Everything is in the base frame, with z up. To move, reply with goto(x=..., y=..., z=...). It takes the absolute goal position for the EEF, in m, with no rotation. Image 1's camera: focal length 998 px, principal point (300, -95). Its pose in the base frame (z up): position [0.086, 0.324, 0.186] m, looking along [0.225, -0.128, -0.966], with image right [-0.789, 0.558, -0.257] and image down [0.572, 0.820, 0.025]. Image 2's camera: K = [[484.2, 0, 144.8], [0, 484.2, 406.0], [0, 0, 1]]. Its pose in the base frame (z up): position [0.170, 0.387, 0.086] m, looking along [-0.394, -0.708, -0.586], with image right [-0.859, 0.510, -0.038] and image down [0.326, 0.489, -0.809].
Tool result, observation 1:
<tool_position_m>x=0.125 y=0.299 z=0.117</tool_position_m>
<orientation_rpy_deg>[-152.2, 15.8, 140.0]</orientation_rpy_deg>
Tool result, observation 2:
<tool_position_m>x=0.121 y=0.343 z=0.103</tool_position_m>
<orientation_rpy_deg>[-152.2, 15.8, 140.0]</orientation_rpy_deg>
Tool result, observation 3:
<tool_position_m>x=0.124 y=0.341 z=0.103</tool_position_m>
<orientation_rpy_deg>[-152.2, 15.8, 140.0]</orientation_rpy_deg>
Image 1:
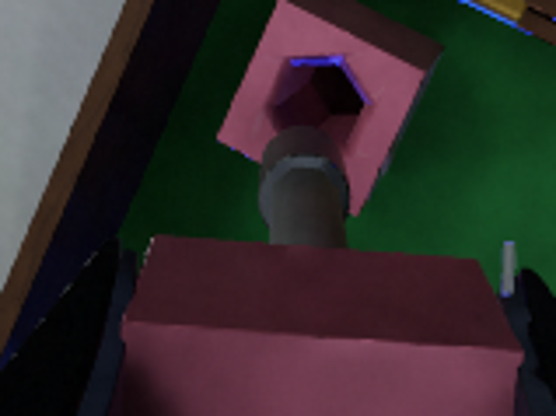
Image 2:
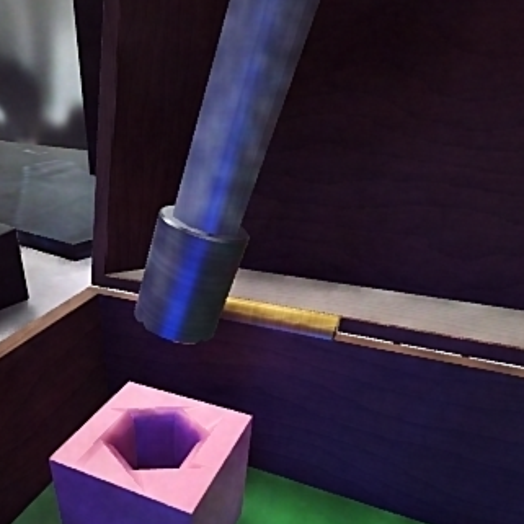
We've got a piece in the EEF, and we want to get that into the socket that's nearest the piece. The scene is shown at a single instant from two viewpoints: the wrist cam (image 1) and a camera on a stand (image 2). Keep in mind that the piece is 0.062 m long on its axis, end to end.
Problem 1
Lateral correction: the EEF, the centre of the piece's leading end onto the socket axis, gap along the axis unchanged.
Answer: goto(x=0.125, y=0.337, z=0.103)
